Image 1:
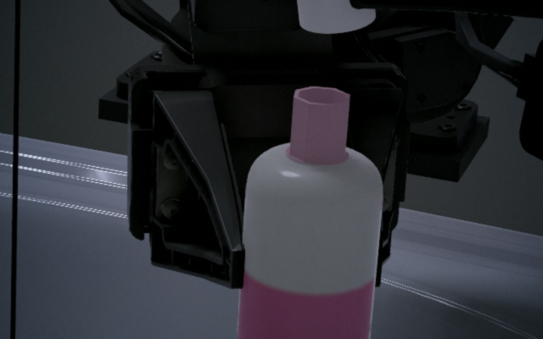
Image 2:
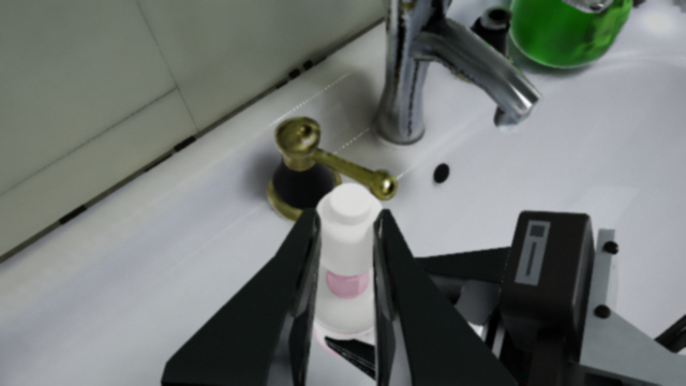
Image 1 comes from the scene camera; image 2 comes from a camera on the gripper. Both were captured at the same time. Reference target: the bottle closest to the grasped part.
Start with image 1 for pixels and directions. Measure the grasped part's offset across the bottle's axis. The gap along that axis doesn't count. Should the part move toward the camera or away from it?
toward

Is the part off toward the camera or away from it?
away

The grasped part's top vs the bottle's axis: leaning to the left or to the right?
Left

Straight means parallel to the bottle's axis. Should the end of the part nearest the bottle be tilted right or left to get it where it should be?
left

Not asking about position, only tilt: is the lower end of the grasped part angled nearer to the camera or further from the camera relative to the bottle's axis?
Further

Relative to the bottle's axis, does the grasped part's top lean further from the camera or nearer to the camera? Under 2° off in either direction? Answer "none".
Nearer

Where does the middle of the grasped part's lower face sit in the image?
(337,19)

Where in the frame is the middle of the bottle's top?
(322,95)

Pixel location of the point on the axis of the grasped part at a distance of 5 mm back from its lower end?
(336,4)

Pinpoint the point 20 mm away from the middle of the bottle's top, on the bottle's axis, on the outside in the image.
(327,34)

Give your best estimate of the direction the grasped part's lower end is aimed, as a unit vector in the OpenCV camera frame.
[0.11, 0.90, 0.42]

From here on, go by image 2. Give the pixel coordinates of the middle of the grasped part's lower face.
(348,248)

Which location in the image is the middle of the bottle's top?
(347,262)

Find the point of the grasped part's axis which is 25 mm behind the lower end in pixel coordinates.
(350,206)

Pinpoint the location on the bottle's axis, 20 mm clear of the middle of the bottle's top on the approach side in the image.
(346,243)

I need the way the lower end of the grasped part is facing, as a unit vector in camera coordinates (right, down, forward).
[-0.01, 0.64, 0.76]

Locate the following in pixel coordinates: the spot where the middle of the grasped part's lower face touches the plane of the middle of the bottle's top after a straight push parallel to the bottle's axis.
(348,270)

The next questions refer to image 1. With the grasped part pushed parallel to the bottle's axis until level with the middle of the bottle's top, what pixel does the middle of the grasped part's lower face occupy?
(331,93)

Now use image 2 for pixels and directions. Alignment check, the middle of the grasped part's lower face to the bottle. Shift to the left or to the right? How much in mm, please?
Left, 0.6 mm

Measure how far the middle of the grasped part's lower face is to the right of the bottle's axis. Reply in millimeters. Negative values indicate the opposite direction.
0.6
